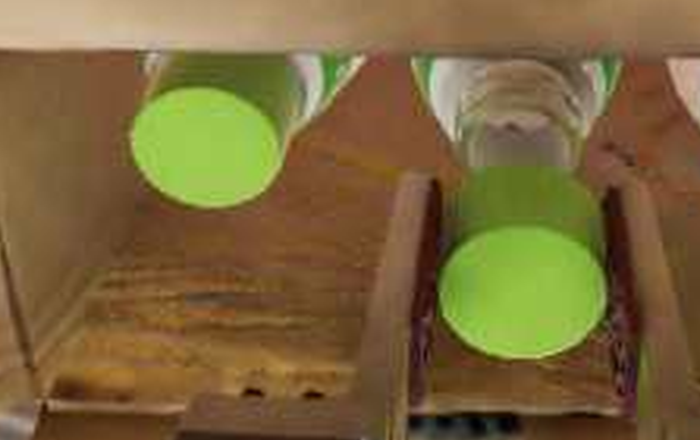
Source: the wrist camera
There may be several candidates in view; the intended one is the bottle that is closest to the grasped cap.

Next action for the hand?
Swing the grasped cap's rear end 3.1° away from the camera, pivoting on its leading end. Move the grasped cap 5.7 mm toward the camera. Then guide it straight on.
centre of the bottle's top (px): [518, 151]
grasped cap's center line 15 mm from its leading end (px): [522, 289]
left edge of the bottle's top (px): [457, 152]
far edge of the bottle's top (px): [519, 200]
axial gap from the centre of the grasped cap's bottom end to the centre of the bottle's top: 15.2 mm
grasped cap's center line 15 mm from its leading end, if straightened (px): [522, 292]
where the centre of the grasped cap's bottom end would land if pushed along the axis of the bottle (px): [519, 174]
